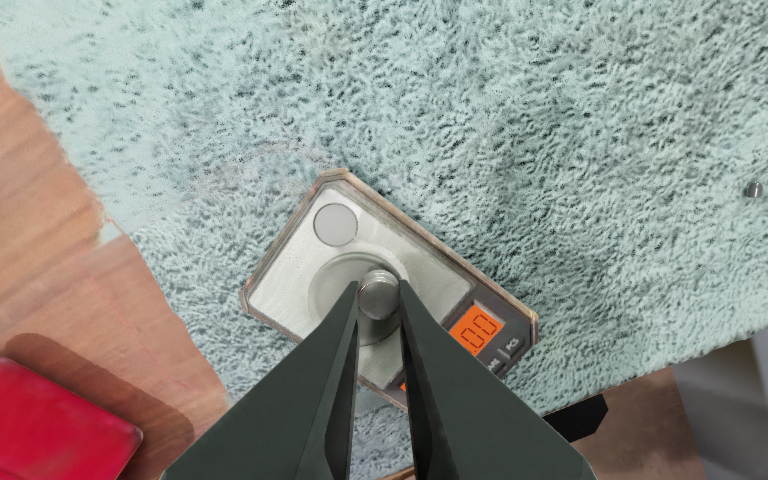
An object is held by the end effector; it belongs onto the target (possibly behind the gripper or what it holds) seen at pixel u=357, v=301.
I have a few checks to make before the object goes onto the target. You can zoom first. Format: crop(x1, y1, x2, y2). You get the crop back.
crop(260, 160, 510, 410)
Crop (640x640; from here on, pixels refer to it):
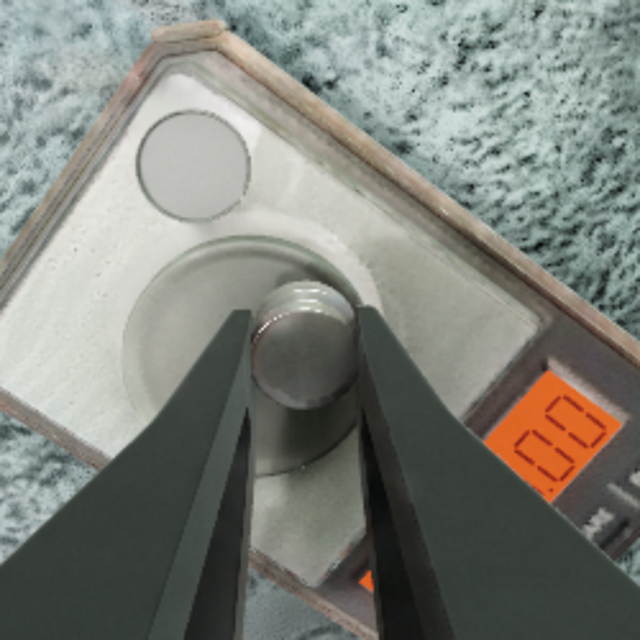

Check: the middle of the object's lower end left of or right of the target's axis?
right

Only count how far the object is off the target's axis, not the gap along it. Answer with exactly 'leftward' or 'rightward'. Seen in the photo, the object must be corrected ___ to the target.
leftward

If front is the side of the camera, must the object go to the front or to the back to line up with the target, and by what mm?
To the back, 11.4 mm.

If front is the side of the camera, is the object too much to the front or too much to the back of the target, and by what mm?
Too much to the front, 11.4 mm.
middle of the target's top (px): (249, 363)
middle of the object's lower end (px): (304, 328)
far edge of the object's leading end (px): (298, 374)
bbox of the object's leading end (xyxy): [253, 280, 356, 374]
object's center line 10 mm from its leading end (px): (304, 358)
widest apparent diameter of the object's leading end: 104 px
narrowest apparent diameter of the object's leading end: 94 px
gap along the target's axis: 8.9 mm
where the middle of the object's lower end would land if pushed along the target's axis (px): (305, 308)
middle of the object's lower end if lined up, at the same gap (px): (245, 386)
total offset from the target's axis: 14.3 mm
